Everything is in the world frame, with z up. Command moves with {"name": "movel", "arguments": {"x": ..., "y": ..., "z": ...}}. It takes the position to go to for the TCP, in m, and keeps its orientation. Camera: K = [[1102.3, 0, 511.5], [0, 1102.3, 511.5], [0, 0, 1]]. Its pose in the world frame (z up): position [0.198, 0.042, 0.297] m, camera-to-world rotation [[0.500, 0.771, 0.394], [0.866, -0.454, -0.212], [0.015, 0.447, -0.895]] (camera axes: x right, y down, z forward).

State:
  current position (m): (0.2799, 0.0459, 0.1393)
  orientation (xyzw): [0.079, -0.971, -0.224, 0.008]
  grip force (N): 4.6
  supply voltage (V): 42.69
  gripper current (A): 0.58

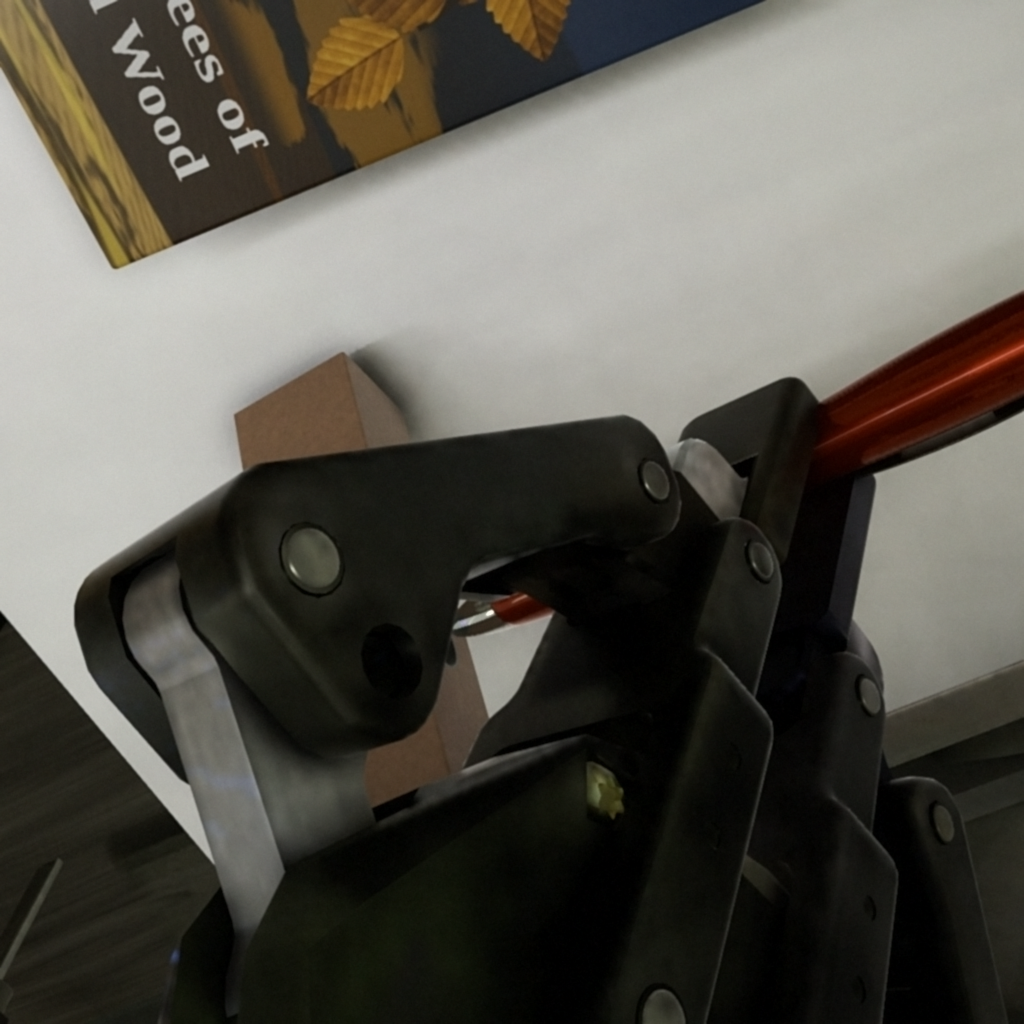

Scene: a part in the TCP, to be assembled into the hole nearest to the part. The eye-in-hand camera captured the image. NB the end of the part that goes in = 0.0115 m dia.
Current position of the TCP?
(0.2799, 0.0459, 0.1393)

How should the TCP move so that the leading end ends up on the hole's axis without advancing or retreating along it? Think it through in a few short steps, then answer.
Now at (0.2799, 0.0459, 0.1393)
Move by (0.0003, 0.0000, -0.0005)
x: 0.2799 + 0.0003 = 0.2802
y: 0.0459 + 0.0000 = 0.0459
z: 0.1393 - 0.0005 = 0.1388
Answer: {"name": "movel", "arguments": {"x": 0.2802, "y": 0.0459, "z": 0.1388}}
